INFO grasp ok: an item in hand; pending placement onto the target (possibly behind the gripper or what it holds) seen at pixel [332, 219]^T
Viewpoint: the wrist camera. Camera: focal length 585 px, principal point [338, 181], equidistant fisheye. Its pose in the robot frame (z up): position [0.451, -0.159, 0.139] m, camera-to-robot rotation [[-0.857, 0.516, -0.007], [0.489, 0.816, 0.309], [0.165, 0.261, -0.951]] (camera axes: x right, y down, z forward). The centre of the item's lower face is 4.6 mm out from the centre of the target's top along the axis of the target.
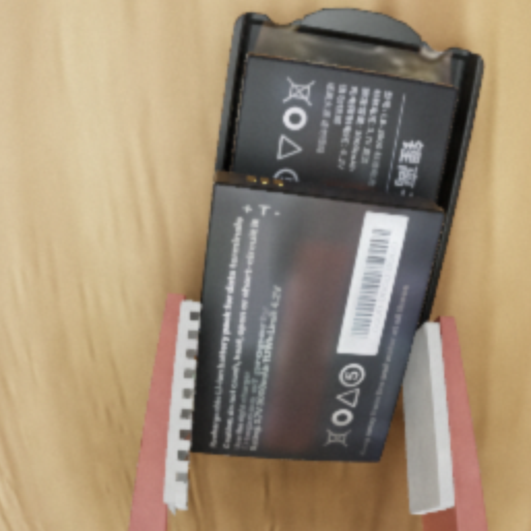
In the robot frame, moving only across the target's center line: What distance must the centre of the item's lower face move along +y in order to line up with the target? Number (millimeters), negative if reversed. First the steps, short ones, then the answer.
Move right ≈ 14.1 mm, along [-0.97, 0.24, 0.00]
Move farther from the camera ≈ -21.1 mm, along [0.24, 0.97, 0.00]
y: 14.1 × 0.24 + -21.1 × 0.97 = -17.1 mm
So: -17.1
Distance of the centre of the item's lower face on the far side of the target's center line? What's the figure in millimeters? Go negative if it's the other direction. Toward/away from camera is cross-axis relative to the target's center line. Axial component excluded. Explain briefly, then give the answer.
Leading end at [302, 323], target at [332, 219]
Gap along the axis ≈ 4.6 mm
Pushed straight on, it lands at [300, 314]
Its miss has a component of 80.8 px farther from the camera
Scale that way ≈ 3.84 px/mm
Offset = 80.8 / 3.84 = 21.0 mm
So: 21.0
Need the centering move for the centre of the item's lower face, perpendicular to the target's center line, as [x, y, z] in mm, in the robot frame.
[-18.8, -17.0, 0.0]
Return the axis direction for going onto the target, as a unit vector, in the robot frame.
[0.00, 0.00, -1.00]
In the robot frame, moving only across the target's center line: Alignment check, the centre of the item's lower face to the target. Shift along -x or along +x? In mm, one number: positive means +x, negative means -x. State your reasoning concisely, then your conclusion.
Move right ≈ 14.1 mm, along [-0.97, 0.24, 0.00]
Move farther from the camera ≈ -21.1 mm, along [0.24, 0.97, 0.00]
x: 14.1 × -0.97 + -21.1 × 0.24 = -18.7 mm
So: -18.7
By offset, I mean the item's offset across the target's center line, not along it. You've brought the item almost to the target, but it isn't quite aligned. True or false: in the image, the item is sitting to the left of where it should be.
True
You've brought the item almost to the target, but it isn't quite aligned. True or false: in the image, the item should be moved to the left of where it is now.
False
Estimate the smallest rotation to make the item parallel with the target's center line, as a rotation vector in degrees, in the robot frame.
[0, 0, 0]
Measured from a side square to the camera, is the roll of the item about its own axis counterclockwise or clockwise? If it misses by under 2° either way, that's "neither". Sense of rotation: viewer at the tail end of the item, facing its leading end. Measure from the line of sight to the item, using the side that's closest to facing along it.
clockwise
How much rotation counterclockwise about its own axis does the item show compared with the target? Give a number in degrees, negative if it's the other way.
-1
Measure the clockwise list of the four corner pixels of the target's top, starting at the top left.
[245, 52], [461, 86], [403, 353], [212, 341]
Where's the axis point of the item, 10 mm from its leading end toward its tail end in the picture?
[307, 345]
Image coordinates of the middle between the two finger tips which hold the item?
[309, 328]
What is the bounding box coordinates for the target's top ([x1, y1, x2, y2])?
[212, 52, 461, 353]
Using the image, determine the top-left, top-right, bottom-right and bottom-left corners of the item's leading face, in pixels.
[215, 169], [432, 198], [372, 438], [190, 427]
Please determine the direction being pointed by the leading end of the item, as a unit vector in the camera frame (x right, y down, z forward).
[-0.16, -0.26, 0.95]
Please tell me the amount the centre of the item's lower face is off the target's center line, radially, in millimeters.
25.4 mm
